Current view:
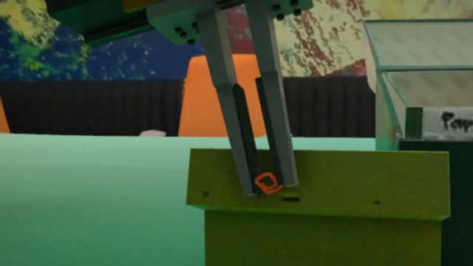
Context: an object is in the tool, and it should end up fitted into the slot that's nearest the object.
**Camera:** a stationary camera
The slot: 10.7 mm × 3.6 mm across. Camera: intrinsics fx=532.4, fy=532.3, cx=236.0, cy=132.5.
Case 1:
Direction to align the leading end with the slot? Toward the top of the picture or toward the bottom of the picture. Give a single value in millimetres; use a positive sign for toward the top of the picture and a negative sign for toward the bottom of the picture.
-2

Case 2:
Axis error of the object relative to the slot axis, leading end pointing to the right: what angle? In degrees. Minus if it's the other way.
1

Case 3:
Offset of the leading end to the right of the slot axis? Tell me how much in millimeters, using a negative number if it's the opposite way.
-4

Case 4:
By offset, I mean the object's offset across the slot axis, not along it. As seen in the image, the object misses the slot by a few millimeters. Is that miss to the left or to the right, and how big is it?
To the left, 4 mm

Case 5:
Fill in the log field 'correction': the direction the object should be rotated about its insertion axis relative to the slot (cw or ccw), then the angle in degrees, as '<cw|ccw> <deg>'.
cw 29

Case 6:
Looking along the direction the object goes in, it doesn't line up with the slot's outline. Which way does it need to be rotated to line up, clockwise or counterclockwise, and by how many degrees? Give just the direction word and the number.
clockwise 29

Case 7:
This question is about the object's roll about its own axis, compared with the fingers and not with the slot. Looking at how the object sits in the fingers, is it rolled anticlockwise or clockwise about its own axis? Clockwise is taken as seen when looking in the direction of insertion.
anticlockwise

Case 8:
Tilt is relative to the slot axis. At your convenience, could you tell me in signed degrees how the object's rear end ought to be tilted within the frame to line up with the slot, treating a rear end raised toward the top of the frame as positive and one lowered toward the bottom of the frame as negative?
-5°

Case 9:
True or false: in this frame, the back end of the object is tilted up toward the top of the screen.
True
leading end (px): (275, 190)
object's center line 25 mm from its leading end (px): (263, 177)
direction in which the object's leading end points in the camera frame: [0.25, 0.31, 0.92]
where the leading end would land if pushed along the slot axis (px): (277, 192)
